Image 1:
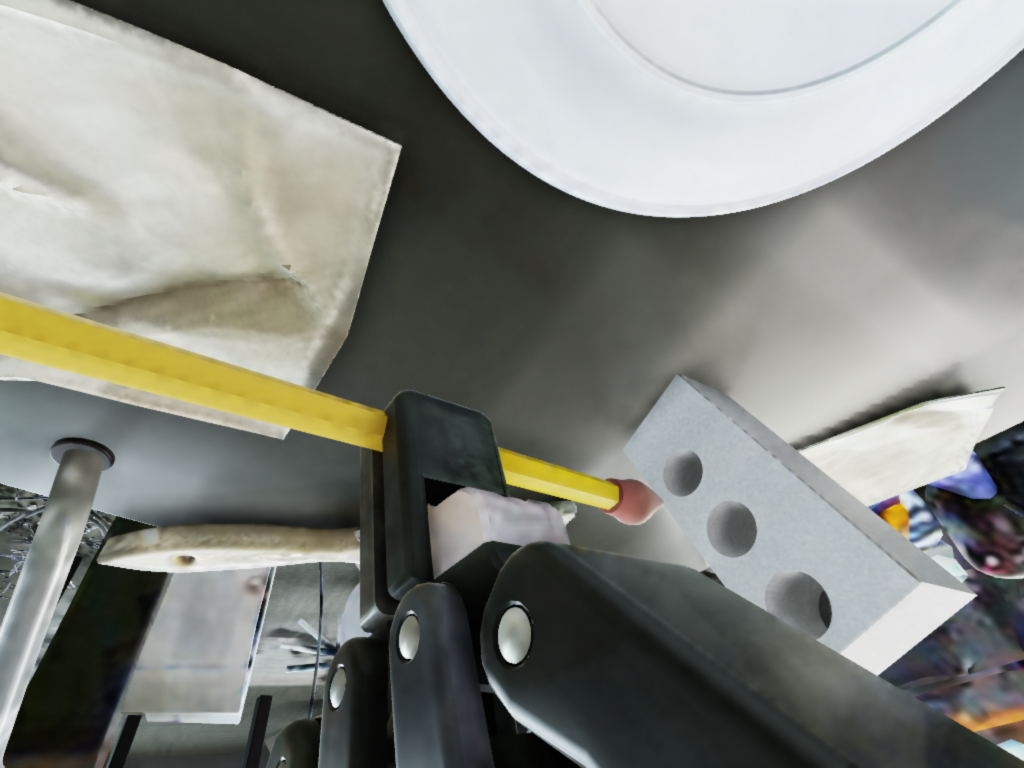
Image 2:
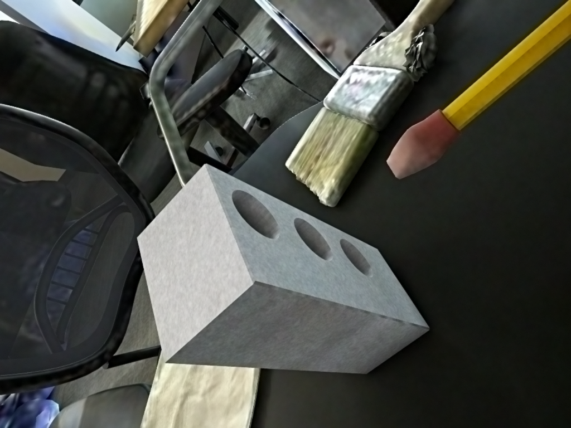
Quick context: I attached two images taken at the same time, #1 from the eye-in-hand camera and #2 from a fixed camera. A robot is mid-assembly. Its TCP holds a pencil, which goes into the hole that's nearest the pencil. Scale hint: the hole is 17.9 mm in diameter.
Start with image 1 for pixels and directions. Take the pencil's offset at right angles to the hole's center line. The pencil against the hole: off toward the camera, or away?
away

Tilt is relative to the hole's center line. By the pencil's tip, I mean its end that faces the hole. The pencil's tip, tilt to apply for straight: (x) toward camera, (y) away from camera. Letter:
x
